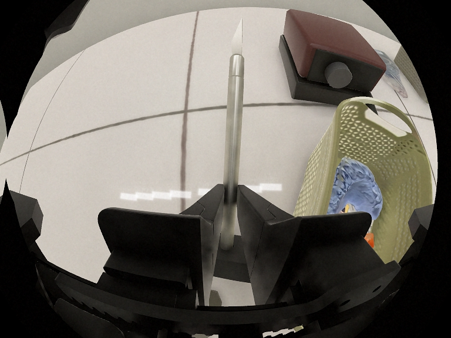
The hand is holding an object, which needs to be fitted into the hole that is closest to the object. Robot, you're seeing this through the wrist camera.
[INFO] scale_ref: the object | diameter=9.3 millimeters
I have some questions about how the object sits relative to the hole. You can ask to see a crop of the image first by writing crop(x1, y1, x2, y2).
crop(180, 190, 280, 290)
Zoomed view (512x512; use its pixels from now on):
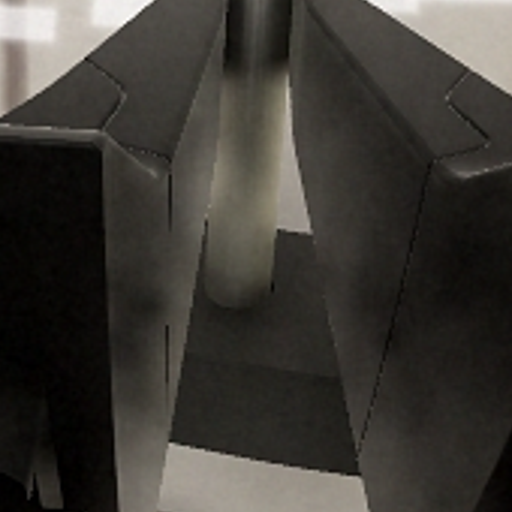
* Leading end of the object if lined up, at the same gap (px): (238,282)
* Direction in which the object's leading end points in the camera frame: [-0.05, 0.98, 0.21]
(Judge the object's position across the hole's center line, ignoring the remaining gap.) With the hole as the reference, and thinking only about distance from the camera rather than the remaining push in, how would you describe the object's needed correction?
Further from the camera
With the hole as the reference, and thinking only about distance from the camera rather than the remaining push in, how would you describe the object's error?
Closer to the camera than the target
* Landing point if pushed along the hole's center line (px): (237,295)
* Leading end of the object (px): (237,293)
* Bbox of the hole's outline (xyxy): [201, 264, 274, 305]
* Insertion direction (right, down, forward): [-0.05, 0.98, 0.19]
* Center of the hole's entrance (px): (237,284)
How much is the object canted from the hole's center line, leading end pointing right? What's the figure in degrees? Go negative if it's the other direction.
0
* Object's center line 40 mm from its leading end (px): (253,38)
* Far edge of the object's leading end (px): (238,274)
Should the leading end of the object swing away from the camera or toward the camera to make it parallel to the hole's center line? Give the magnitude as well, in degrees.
Toward, 1°
